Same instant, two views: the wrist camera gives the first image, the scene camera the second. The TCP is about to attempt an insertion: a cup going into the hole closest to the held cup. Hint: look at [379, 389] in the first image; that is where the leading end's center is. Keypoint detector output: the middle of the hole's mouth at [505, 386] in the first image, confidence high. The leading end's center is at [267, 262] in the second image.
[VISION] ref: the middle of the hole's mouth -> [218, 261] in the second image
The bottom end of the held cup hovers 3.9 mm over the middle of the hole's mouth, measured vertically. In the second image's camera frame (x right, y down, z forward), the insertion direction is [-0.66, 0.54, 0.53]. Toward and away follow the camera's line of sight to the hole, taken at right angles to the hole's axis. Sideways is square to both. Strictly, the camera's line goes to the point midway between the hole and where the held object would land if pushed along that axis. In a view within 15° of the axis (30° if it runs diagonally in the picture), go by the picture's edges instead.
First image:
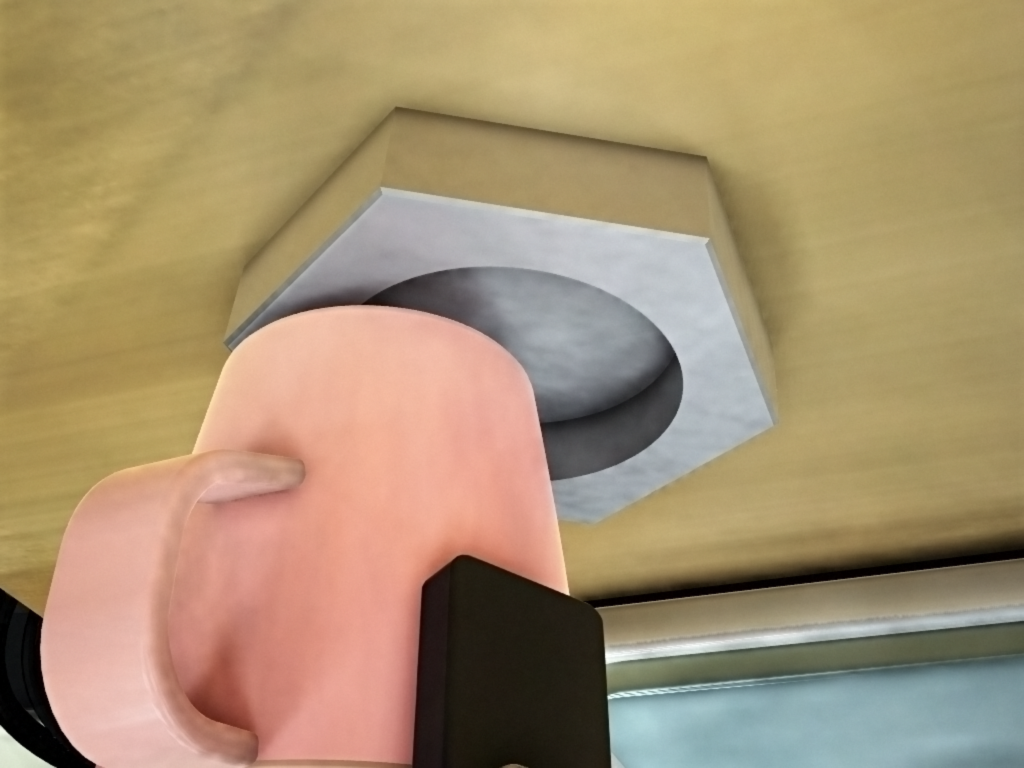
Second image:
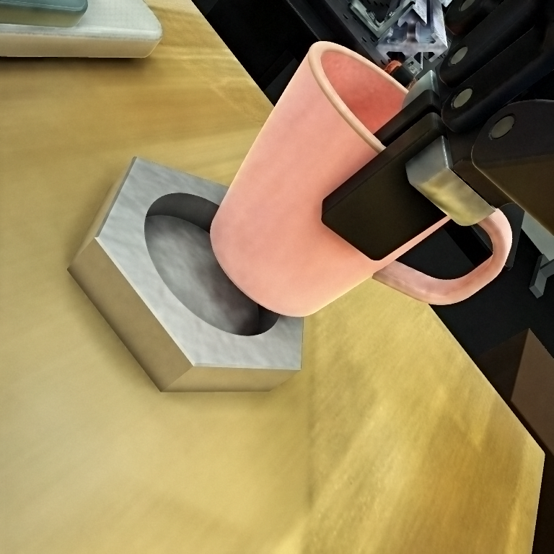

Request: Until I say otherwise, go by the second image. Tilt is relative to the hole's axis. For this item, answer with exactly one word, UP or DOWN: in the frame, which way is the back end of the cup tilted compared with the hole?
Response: UP
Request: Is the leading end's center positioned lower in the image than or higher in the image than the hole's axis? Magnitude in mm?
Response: Lower, 11.2 mm
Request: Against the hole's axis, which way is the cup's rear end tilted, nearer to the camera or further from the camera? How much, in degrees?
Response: Nearer, 0.9°
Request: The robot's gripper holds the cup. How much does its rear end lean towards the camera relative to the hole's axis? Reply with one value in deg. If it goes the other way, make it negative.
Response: 0.9
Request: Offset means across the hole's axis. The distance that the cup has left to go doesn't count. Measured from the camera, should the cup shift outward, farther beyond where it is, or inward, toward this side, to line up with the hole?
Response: Inward
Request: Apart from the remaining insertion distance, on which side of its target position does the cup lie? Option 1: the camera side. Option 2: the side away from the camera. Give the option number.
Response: 2
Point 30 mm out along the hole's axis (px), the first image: [489, 555]
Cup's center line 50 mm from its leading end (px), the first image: [355, 712]
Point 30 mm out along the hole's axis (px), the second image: [279, 205]
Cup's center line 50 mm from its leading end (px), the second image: [362, 158]
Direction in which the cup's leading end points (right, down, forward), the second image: [-0.58, 0.61, 0.54]
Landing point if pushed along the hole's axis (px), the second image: [259, 268]
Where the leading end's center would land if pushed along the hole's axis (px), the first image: [382, 369]
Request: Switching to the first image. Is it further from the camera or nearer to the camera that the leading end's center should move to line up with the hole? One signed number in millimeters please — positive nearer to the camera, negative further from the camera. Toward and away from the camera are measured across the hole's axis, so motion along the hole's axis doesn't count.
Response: -0.2
